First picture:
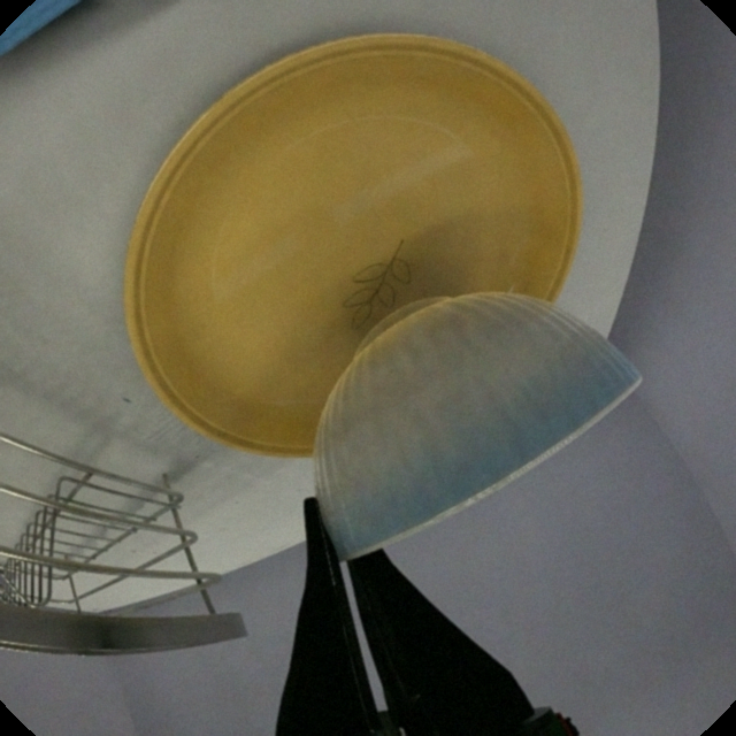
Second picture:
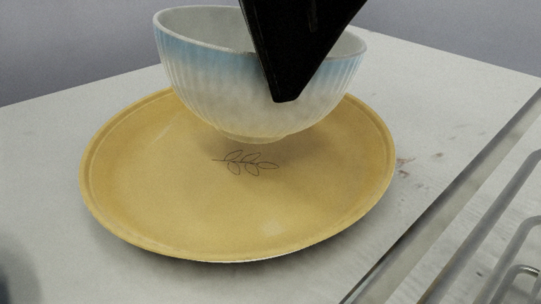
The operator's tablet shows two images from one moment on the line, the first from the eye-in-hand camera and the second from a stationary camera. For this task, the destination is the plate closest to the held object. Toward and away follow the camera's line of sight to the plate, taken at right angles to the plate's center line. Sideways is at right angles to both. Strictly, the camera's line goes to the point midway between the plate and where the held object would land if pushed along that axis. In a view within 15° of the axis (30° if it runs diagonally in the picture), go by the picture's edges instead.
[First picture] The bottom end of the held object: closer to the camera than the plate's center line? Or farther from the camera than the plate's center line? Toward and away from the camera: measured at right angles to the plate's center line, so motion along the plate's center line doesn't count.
Farther
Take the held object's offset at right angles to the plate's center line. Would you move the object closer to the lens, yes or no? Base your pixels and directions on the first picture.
Yes
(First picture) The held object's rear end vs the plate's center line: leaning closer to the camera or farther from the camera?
Farther
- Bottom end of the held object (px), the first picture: (409, 339)
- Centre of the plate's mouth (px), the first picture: (403, 316)
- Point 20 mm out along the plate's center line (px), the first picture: (429, 352)
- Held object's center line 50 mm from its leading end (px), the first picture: (476, 450)
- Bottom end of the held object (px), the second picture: (251, 125)
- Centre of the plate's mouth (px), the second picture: (239, 135)
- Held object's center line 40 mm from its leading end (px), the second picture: (258, 66)
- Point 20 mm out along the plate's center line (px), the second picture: (237, 108)
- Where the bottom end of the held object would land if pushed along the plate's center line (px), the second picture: (251, 132)
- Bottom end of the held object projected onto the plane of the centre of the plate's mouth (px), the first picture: (404, 331)
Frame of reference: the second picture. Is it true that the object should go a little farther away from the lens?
No
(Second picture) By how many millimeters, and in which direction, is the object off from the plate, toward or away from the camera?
2 mm away from the camera
